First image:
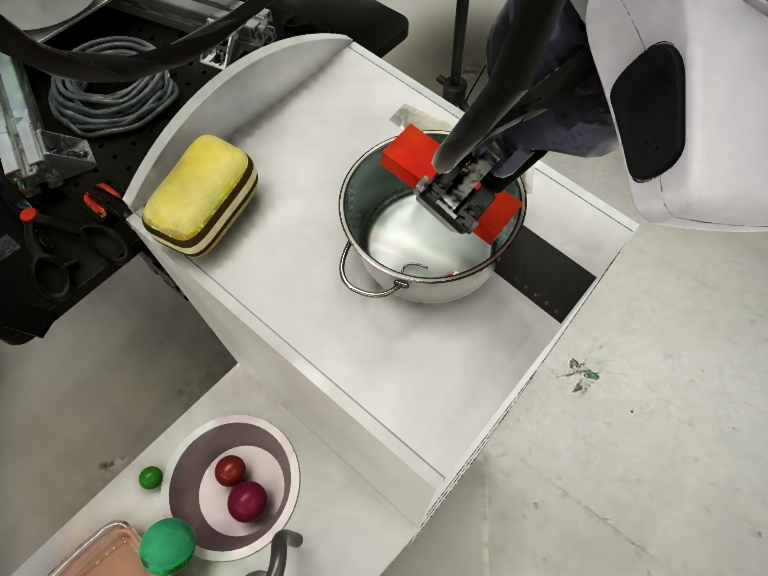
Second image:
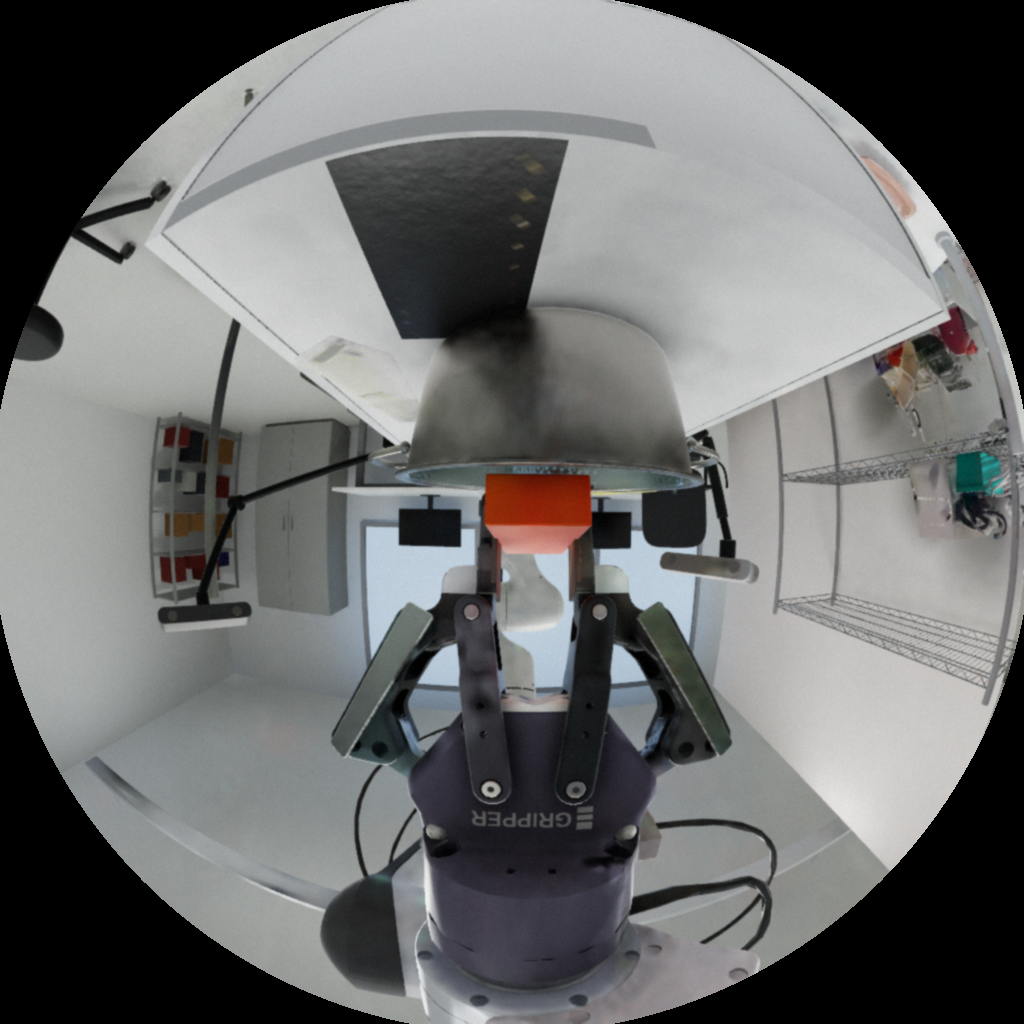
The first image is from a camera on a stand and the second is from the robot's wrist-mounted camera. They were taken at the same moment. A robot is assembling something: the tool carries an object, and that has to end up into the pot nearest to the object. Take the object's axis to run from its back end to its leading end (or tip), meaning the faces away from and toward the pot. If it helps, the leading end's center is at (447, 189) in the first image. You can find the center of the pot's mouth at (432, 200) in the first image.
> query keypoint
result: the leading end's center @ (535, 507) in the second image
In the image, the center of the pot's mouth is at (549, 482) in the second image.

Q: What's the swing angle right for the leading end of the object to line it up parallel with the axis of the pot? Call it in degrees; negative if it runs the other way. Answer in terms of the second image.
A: 1
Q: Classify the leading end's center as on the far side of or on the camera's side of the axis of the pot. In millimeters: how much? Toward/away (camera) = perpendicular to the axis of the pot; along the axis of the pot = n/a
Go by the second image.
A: 7.0 mm to the camera's side
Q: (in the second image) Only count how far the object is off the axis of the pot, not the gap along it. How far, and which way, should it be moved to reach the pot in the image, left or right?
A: 5.5 mm right
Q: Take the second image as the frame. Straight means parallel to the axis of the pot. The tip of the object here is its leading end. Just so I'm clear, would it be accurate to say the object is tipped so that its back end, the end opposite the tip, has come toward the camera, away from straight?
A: Yes
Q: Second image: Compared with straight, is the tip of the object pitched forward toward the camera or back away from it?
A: The tip is pitched back away from the camera.
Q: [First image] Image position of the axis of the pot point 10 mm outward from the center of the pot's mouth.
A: (433, 190)
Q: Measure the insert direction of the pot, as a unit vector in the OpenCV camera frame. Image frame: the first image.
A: [0.03, 0.46, 0.89]
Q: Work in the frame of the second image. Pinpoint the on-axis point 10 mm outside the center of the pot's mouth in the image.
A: (548, 506)
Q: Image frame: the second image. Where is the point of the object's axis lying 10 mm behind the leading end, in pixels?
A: (534, 532)
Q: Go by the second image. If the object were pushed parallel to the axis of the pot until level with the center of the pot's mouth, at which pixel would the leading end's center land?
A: (535, 480)
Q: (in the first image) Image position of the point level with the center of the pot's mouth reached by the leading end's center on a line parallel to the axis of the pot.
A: (446, 199)
